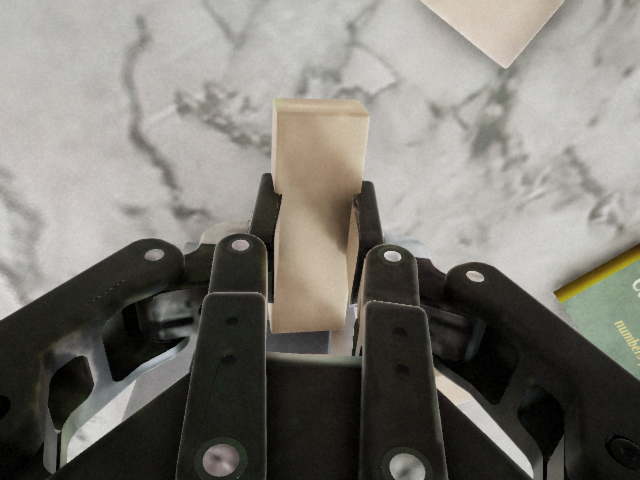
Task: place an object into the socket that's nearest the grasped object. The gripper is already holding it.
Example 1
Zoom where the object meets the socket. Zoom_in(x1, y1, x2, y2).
zoom_in(200, 120, 560, 480)
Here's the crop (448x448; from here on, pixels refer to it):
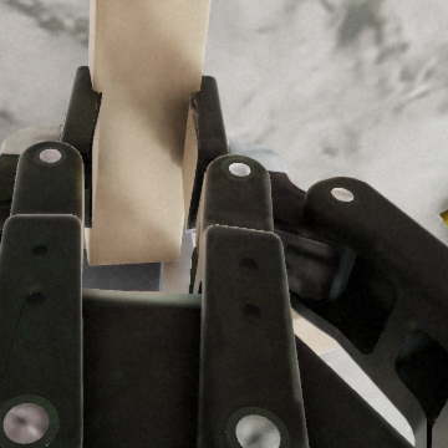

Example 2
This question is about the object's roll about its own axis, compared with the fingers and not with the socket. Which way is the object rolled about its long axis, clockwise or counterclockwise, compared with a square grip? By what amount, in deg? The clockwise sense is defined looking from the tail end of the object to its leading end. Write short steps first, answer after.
Across its leading end, its midline runs from x=86, y=249 to x=174, y=245
Square in the fingers, that would run from x=86, y=244 to x=175, y=250
So it's rolled about 10° counterclockwise
Answer: Counterclockwise, 10°

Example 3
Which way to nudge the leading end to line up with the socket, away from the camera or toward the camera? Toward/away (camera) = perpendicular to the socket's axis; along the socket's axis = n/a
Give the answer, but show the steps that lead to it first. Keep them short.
Leading end at x=130, y=247, socket at x=115, y=269
Gap along the axis ≈ 0.4 mm
Pushed straight in, it lands at x=130, y=248
Its miss has a component of 21.2 px away from the camera
Scale that way ≈ 2.48 px/mm
Offset = 21.2 / 2.48 = 8.5 mm
Answer: Toward

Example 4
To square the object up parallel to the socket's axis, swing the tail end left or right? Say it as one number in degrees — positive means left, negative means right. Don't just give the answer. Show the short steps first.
Leading end at x=130, y=247
50 mm back along its center line: x=142, y=86
If it were straight, that would be at x=140, y=88
The difference has a component of 1.7 px right
At about 4.17 px/mm, that's 1.7 / 4.17 = 0.4 mm
Its tail end leans asin(0.4 / 50) = 0° that way
Answer: 0

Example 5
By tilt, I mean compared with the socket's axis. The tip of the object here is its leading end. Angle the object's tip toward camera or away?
away

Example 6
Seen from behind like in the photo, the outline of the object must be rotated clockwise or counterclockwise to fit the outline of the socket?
clockwise

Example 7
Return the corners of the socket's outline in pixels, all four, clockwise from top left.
x=68, y=248, x=162, y=251, x=165, y=291, x=63, y=289

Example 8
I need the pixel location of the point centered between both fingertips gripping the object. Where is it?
x=145, y=107

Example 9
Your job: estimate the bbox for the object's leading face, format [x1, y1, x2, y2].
[84, 229, 179, 267]

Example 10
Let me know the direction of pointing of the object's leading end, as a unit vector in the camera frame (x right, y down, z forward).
[-0.07, 0.86, 0.51]
